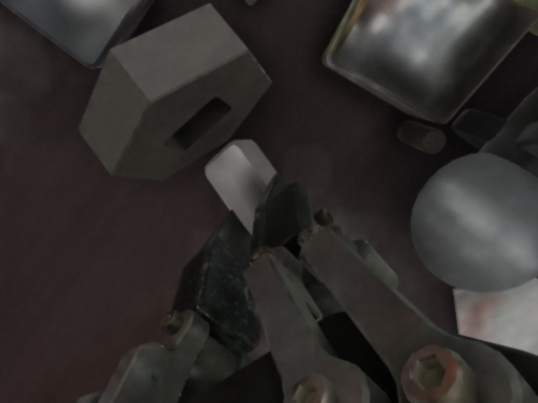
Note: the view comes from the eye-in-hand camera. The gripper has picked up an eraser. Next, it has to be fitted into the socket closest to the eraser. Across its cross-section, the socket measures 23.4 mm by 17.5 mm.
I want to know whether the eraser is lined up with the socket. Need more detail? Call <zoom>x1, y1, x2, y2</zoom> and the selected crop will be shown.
<zoom>110, 60, 270, 220</zoom>
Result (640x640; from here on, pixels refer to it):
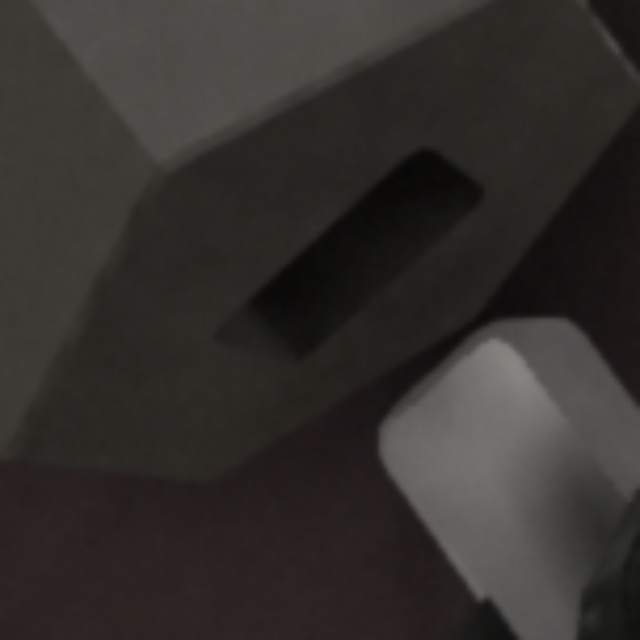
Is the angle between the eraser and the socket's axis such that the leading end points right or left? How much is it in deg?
3° right
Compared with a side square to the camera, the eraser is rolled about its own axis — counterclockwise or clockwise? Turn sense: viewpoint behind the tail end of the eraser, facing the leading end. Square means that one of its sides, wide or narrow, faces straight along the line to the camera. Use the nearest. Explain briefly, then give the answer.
Across its leading end, its midline runs from [400, 419] to [526, 307]
Square to the camera, that would run from [386, 418] to [536, 311]
So it's rolled about 25° counterclockwise
Final answer: Counterclockwise
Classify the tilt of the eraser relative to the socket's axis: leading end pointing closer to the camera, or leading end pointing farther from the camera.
Closer
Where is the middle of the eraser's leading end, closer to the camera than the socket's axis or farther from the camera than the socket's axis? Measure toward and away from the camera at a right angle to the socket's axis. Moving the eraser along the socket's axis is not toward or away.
Farther
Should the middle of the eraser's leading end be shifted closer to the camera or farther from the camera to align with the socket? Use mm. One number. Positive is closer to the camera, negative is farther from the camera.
14.2
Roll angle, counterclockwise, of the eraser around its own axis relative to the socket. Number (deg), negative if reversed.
14
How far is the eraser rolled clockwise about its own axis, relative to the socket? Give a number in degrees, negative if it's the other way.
-14
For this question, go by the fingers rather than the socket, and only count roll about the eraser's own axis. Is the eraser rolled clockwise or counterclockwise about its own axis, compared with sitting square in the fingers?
Counterclockwise
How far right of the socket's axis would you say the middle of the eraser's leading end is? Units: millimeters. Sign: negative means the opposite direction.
1.7
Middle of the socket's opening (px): [355, 262]
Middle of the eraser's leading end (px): [461, 364]
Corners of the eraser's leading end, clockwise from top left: [363, 426], [492, 310], [557, 305], [434, 413]
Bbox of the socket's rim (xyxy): [204, 141, 491, 366]
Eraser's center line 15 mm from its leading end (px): [557, 497]
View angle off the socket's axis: 68°
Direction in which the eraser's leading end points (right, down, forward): [-0.58, -0.81, 0.08]
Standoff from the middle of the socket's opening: 8.2 mm
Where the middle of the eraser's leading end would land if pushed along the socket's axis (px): [407, 297]
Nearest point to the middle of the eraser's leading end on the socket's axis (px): [414, 337]
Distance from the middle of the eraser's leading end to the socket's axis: 14.3 mm
